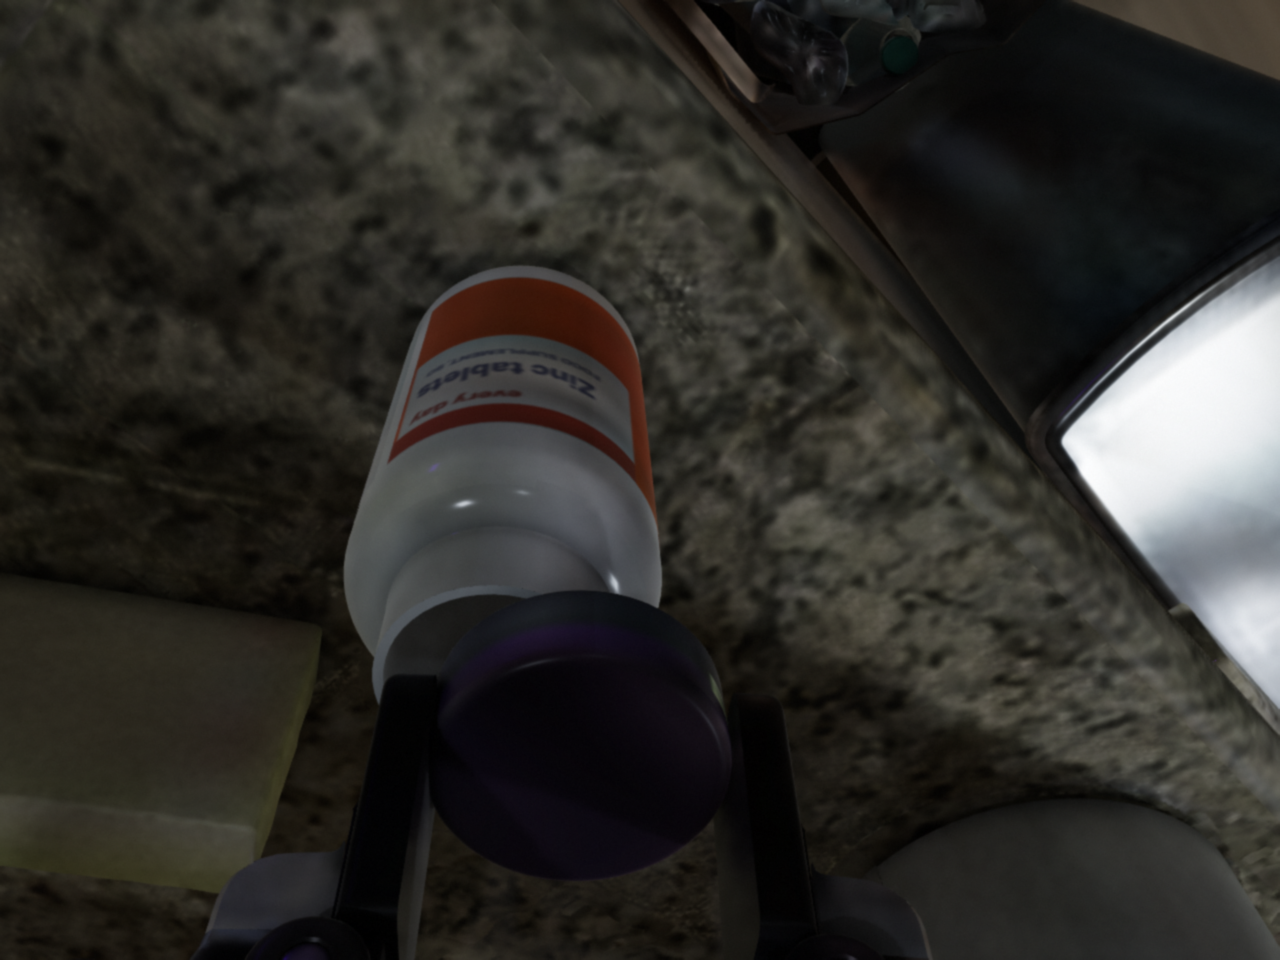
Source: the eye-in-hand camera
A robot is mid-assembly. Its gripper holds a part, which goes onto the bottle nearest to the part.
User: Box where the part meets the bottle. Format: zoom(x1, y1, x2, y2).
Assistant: zoom(280, 210, 1030, 960)
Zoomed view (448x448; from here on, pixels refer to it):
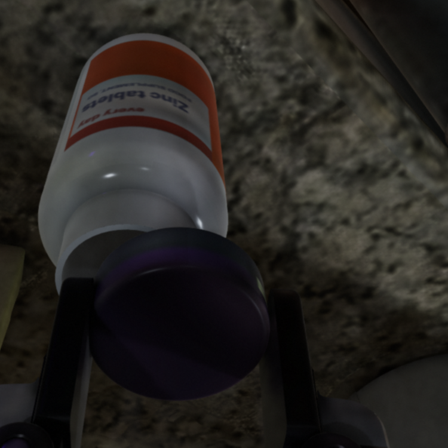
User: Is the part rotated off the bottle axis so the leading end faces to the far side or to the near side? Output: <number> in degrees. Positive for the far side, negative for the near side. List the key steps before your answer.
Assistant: Leading end at [178, 296]
10 mm back along its center line: [178, 327]
If it were straight, that would be at [178, 328]
The difference has a component of 1.5 px to the near side
At about 3.34 px/mm, that's 1.5 / 3.34 = 0.4 mm
Its tail end leans asin(0.4 / 10) = 2° that way, so its leading end points to the far side
Answer: 2
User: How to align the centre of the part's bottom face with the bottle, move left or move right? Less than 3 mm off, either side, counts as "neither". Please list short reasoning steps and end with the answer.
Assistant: Leading end at [178, 296], bottle at [128, 282]
Gap along the axis ≈ 4.7 mm
Pushed straight on, it lands at [178, 283]
Its miss has a component of 50.2 px right
Scale that way ≈ 4.25 px/mm
Offset = 50.2 / 4.25 = 11.8 mm
Answer: left
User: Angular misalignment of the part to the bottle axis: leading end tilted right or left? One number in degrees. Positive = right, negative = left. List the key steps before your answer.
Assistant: Leading end at [178, 296]
10 mm back along its center line: [178, 327]
If it were straight, that would be at [178, 328]
The difference has a component of 0.1 px right
At about 4.6 px/mm, that's 0.1 / 4.6 = 0.0 mm
Its tail end leans asin(0.0 / 10) = 0° that way
Answer: 0
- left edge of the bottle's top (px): [54, 279]
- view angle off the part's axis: 40°
